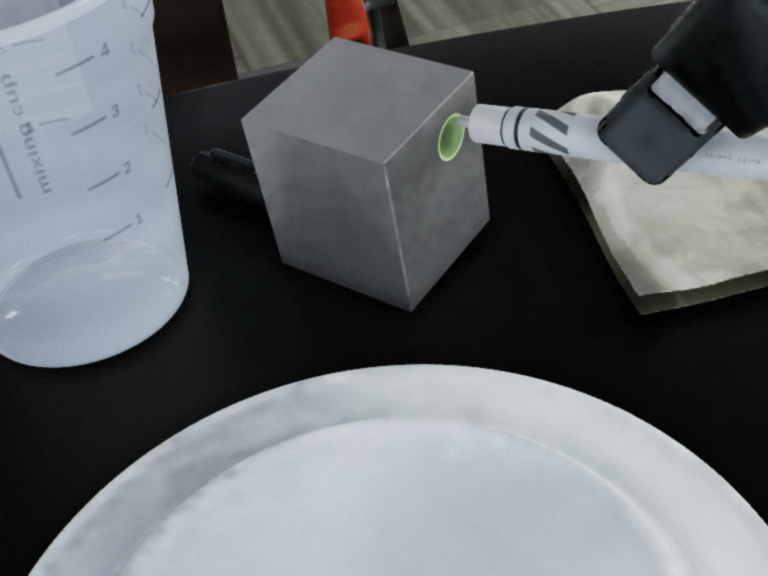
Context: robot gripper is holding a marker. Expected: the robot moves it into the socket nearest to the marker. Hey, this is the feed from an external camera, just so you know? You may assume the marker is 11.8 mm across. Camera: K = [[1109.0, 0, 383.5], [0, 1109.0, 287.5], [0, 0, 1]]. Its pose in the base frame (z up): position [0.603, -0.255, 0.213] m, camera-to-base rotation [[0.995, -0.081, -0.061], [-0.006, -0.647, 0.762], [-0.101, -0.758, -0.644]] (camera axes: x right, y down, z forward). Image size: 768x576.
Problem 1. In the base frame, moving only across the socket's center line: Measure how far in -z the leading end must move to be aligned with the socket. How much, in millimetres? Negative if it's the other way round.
+6.2
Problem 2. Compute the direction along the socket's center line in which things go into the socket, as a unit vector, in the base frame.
[-0.81, 0.58, 0.00]
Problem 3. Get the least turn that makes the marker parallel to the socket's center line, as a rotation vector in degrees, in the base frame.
[5, 6, -1]
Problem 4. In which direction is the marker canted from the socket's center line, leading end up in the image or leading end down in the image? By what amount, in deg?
7 degrees down
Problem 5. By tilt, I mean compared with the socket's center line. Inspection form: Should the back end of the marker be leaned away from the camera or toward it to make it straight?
The back end should be leaned 4° away from the camera.
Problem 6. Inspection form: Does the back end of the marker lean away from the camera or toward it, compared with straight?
The back end leans 4° toward the camera.
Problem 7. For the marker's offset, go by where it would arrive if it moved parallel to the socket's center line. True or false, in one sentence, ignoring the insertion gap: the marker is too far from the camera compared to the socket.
False, it is not too far from the camera.
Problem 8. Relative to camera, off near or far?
Near
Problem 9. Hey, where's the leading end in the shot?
(456,120)
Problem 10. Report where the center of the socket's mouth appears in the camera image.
(451,137)
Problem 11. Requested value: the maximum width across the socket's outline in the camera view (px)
43
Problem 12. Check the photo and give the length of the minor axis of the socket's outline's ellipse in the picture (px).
20
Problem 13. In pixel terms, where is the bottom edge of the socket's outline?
(445,157)
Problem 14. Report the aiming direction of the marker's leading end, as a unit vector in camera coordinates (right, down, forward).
[-0.81, -0.19, 0.56]
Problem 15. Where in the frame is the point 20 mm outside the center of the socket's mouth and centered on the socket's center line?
(511,154)
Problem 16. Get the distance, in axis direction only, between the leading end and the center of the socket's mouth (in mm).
2.1
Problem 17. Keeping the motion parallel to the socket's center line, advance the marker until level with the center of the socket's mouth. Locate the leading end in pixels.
(450,118)
